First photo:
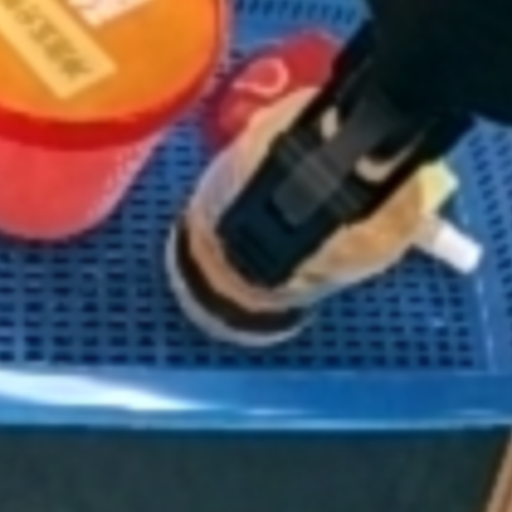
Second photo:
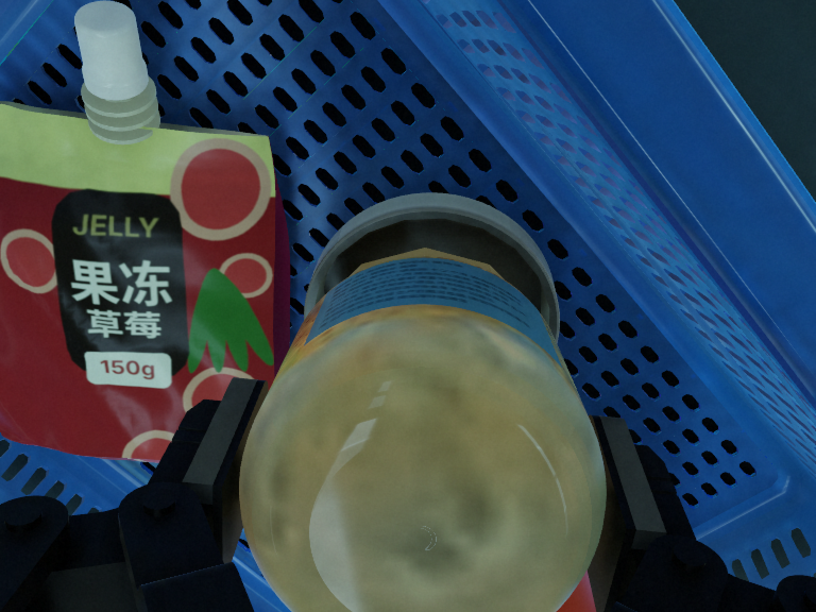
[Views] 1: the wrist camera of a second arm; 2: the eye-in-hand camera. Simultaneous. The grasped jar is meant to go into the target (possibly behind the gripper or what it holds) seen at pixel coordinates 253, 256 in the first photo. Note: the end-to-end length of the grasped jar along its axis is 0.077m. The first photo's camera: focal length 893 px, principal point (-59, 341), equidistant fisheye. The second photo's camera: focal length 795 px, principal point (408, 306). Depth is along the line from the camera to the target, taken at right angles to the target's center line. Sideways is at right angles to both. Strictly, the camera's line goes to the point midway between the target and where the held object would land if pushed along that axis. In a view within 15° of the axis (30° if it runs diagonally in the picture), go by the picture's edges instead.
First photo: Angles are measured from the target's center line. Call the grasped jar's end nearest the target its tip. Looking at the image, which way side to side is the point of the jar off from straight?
Left
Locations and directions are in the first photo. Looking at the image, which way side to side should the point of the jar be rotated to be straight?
Right
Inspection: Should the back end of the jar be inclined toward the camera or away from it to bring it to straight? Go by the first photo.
The back end should be inclined 2° away from the camera.
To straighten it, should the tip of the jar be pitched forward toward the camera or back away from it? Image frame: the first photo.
The tip should be pitched forward toward the camera.
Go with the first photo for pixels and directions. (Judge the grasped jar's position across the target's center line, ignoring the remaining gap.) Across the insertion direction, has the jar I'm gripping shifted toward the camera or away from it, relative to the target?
It has shifted away from the camera.
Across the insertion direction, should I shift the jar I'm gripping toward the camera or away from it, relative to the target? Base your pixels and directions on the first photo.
I should shift it toward the camera.
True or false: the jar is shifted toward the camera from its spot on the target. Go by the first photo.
False
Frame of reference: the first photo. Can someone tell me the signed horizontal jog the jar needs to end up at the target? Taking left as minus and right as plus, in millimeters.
+3 mm
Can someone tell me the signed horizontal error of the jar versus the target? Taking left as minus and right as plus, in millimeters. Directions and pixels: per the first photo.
-3 mm
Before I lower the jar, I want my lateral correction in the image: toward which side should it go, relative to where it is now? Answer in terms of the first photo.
The right.
